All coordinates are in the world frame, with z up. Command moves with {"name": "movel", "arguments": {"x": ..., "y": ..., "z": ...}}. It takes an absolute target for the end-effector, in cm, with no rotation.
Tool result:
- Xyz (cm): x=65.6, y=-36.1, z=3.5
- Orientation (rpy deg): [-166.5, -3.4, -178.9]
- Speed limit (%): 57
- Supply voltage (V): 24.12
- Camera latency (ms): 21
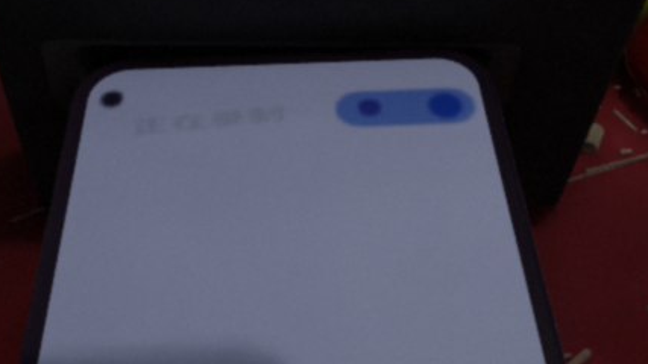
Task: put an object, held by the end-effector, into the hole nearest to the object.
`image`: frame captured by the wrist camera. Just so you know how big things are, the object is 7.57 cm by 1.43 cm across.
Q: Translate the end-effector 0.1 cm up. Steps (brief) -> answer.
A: Now at x=65.6, y=-36.1, z=3.5
Move by x=0.0, y=0.0, z=0.1
x: 65.6 + 0.0 = 65.6
y: -36.1 + 0.0 = -36.1
z: 3.5 + 0.1 = 3.6
Final answer: {"name": "movel", "arguments": {"x": 65.6, "y": -36.1, "z": 3.6}}
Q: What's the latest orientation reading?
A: [-166.5, -3.4, -178.9]
